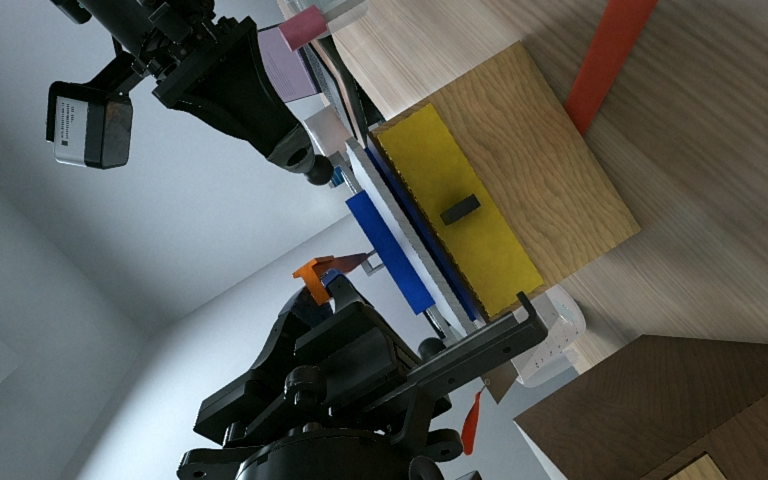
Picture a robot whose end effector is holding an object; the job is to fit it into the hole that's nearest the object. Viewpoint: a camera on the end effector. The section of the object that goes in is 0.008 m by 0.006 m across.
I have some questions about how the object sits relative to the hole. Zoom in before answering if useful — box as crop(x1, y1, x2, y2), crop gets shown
crop(320, 190, 420, 290)
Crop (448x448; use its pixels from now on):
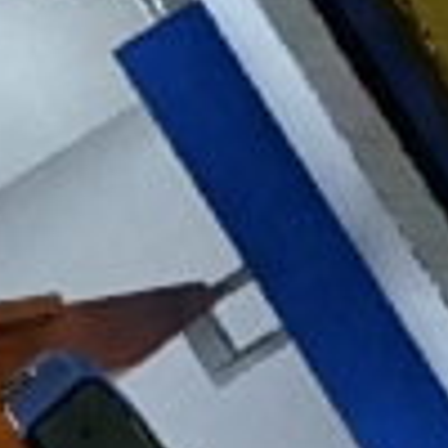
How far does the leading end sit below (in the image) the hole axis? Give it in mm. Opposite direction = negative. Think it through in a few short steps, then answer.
Leading end at (194, 303), hole at (249, 314)
Gap along the axis ≈ 1.8 mm
Pushed straight in, it lands at (194, 303)
Its miss has a component of 11.0 px up in the image
Scale that way ≈ 5.68 px/mm
Offset = 11.0 / 5.68 = 1.9 mm
Answer: -1.9
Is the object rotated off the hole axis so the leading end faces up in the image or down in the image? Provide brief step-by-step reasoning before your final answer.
Leading end at (194, 303)
50 mm back along its center line: (95, 324)
If it were straight, that would be at (181, 309)
The difference has a component of 15.6 px down in the image
At about 6.85 px/mm, that's 15.6 / 6.85 = 2.3 mm
Its back end leans asin(2.3 / 50) = 3° that way, so its leading end points up in the image
Answer: up
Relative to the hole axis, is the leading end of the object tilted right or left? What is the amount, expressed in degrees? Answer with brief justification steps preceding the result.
Leading end at (194, 303)
50 mm back along its center line: (95, 324)
If it were straight, that would be at (181, 309)
The difference has a component of 87.5 px left
At about 6.85 px/mm, that's 87.5 / 6.85 = 12.8 mm
Its back end leans asin(12.8 / 50) = 15° that way, so its leading end points right
Answer: right, 15°
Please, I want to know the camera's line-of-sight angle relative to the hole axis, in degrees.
1°
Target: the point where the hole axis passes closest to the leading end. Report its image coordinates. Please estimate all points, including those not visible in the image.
(249, 314)
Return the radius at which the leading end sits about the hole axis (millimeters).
10.0 mm
